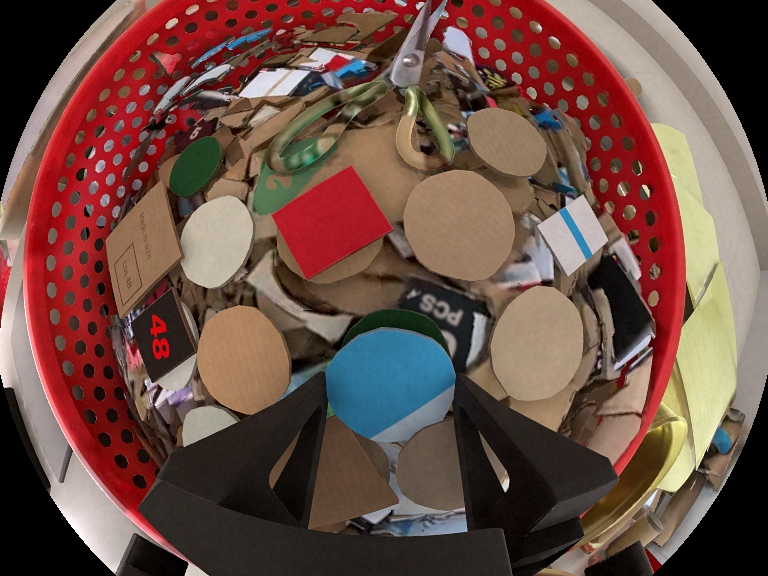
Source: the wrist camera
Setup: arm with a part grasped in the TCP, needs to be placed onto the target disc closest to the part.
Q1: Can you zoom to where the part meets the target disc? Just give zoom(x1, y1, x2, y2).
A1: zoom(290, 240, 530, 480)
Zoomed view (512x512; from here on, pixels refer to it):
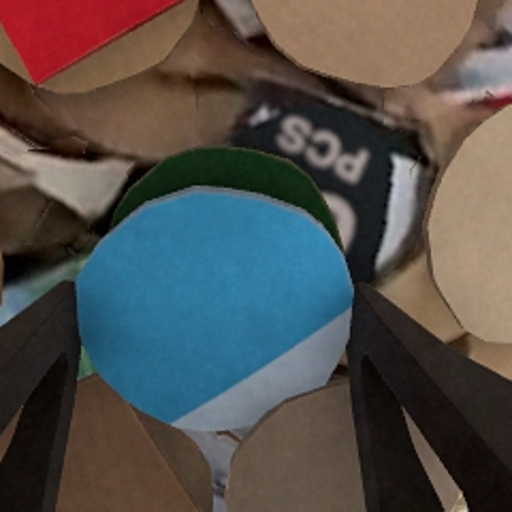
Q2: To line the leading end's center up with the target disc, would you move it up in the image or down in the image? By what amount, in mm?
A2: Up, 9.2 mm
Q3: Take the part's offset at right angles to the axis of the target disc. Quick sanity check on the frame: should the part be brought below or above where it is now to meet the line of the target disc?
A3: Above
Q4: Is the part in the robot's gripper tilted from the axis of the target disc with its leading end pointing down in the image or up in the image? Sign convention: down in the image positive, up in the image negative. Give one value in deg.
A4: -11
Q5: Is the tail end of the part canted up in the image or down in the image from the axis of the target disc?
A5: Down
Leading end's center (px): (214, 314)
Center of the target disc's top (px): (225, 265)
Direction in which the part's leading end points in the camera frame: [0.02, -0.09, 1.00]
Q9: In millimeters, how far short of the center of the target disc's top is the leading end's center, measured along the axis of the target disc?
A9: Can't tell exactly from nearly end-on: about 0 to 12 mm. A side view would help.
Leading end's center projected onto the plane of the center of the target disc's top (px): (214, 306)
